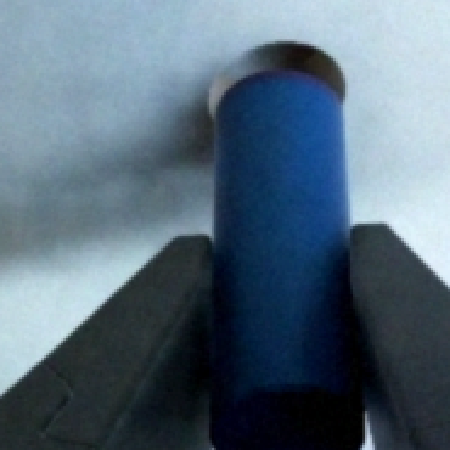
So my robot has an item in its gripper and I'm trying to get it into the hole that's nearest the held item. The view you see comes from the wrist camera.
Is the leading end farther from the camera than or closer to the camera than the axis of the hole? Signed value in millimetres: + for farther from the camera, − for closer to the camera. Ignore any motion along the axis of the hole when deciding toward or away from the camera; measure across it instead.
0

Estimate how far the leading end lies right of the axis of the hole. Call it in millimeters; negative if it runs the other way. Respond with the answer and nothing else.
0

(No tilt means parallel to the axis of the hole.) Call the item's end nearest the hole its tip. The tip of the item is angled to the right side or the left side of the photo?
It is angled to the right side.

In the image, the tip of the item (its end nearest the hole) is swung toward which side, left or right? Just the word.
right

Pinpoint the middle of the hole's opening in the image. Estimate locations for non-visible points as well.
(277, 97)

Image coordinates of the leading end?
(279, 116)

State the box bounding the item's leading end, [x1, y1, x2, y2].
[214, 66, 343, 163]

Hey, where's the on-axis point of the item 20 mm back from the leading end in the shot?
(282, 232)

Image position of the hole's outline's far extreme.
(289, 146)

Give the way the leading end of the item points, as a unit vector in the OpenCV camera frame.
[0.05, -0.65, 0.75]

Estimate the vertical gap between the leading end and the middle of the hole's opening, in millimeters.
3

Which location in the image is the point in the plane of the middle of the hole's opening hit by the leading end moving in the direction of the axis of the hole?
(275, 100)
